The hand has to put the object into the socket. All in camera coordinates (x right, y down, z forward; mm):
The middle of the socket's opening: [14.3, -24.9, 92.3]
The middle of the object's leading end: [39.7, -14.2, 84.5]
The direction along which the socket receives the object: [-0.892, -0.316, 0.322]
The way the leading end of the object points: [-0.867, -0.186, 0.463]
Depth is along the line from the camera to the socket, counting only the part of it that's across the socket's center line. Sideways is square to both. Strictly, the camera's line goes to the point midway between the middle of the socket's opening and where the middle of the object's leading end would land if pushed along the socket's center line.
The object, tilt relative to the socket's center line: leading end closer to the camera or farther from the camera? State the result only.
Farther

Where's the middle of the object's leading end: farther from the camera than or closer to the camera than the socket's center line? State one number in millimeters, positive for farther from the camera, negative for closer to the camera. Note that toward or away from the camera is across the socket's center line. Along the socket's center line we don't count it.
0.9

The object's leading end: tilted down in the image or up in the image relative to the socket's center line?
Down

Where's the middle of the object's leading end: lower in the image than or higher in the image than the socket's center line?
Lower
